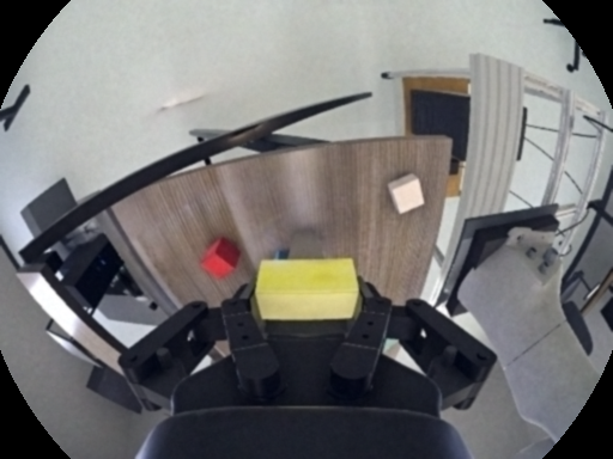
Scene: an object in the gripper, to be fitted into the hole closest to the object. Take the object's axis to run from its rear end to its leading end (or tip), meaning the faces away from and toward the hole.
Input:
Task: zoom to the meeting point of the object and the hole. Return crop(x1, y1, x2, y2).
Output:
crop(220, 220, 400, 400)
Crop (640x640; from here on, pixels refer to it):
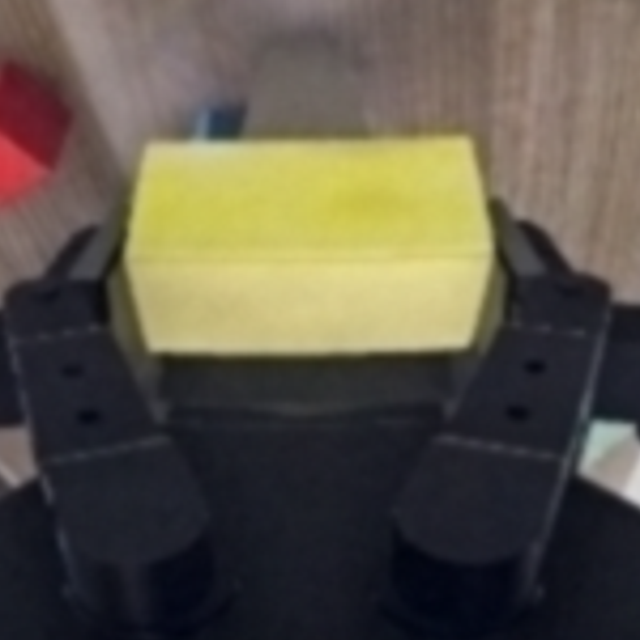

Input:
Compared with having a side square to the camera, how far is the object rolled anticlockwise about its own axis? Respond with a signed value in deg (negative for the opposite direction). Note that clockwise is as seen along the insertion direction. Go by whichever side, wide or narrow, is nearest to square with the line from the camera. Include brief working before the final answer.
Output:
Across its leading end, its midline runs from [156, 295] to [460, 291]
Square to the camera, that would run from [156, 298] to [459, 288]
So it's rolled about 1° clockwise
Final answer: -1
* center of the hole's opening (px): [307, 332]
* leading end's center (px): [308, 296]
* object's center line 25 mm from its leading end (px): [305, 210]
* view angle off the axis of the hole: 34°
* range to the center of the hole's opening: 16.7 cm
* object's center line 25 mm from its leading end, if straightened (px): [309, 211]
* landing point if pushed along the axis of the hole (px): [307, 324]
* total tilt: 2°
